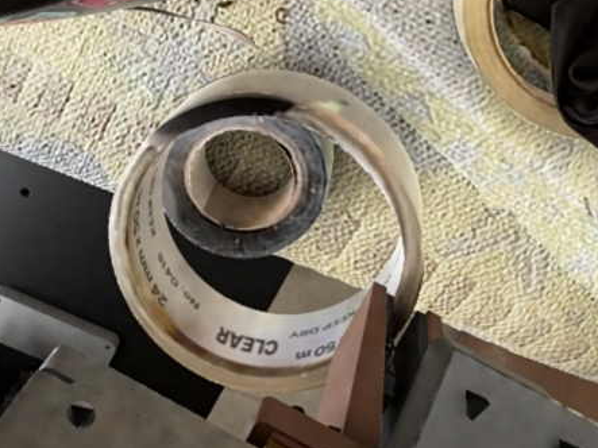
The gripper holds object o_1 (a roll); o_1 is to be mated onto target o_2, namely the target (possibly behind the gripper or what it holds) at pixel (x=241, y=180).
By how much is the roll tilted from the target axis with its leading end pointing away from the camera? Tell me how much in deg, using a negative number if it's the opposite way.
5

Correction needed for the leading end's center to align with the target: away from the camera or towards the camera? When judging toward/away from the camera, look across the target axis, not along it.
Away

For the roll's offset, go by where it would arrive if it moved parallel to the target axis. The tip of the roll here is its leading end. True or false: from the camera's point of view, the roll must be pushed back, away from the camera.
True

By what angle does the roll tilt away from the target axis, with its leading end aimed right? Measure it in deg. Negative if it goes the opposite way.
6

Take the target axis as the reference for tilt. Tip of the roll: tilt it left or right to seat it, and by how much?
Left by 6°
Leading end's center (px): [280, 201]
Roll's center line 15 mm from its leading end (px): [271, 224]
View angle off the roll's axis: 29°
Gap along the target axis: 30.9 mm
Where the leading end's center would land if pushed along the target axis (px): [288, 154]
